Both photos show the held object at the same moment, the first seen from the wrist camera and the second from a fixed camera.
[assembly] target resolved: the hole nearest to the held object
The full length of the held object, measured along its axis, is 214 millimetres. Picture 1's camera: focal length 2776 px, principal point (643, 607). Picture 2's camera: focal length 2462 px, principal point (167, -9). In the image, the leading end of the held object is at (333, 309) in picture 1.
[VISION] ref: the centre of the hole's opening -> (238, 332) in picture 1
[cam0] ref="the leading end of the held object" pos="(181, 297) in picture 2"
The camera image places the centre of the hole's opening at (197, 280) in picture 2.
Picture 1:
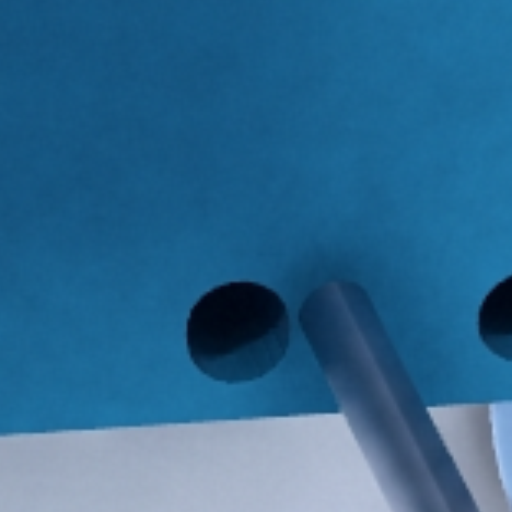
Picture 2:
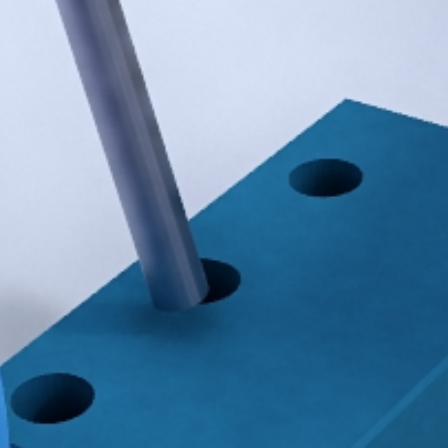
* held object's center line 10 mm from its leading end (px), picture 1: (372, 382)
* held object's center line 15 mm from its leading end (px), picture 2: (147, 174)

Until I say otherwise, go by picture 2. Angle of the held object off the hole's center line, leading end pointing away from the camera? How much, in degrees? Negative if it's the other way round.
-1.2

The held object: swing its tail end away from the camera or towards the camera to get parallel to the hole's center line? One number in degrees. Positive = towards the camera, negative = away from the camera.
1.2

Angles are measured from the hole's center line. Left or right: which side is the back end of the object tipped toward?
Left

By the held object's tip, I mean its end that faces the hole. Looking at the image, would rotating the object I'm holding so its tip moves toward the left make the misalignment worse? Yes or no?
No
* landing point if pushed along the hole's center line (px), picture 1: (325, 291)
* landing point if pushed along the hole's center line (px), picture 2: (183, 322)

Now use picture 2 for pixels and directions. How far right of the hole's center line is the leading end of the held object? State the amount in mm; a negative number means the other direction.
-1.9
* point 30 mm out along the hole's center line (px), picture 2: (176, 31)

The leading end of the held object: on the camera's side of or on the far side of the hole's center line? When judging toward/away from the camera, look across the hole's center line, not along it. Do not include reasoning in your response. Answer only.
camera's side

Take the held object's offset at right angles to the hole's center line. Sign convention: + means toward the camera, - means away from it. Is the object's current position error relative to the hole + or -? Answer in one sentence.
The error is +.
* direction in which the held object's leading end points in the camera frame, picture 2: [0.23, 0.88, 0.42]
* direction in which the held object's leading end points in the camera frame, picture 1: [-0.38, -0.64, 0.67]

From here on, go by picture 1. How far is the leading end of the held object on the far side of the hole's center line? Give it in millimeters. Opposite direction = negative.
-0.2
